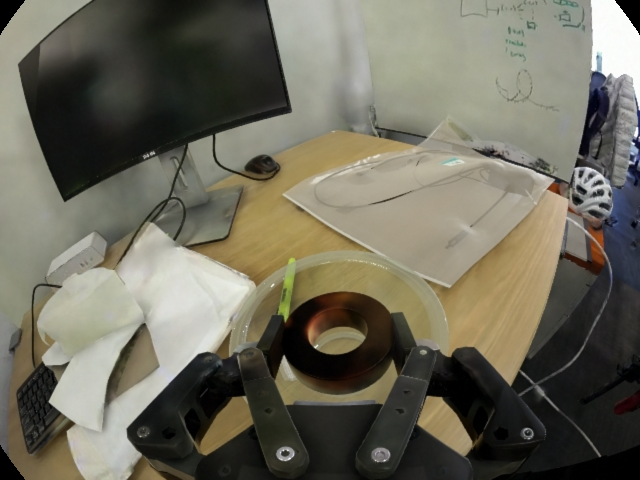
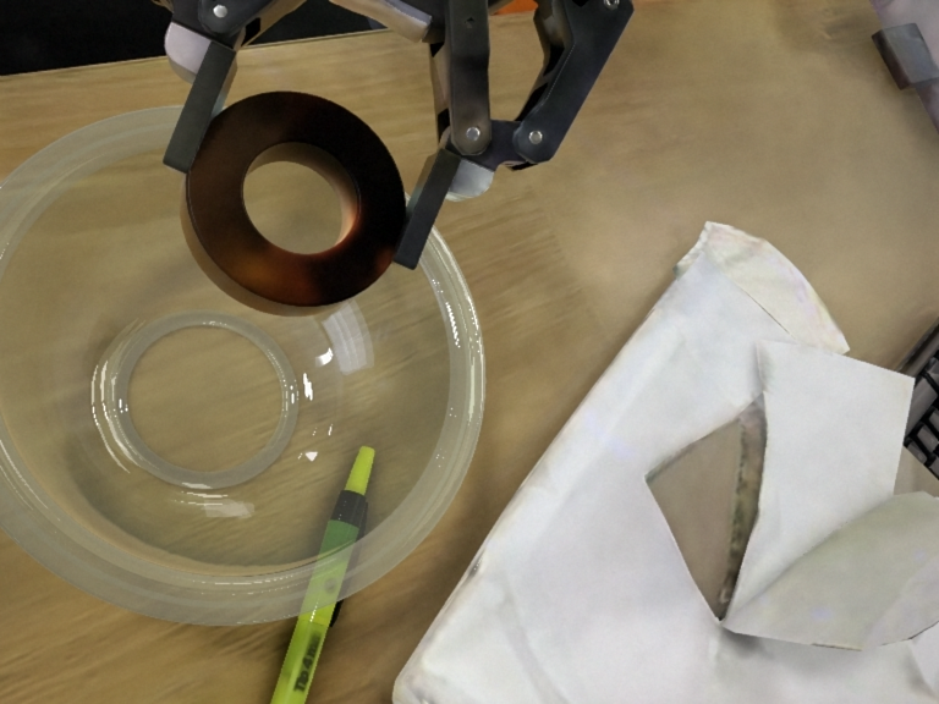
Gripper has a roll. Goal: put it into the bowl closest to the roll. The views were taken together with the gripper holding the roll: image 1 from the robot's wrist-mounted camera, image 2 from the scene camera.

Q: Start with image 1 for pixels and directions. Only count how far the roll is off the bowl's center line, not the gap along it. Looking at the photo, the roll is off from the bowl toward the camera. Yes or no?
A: Yes
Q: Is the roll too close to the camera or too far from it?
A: Too close
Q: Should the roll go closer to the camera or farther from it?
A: Farther
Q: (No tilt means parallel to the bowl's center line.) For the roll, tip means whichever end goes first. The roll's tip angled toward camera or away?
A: toward
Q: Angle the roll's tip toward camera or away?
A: away
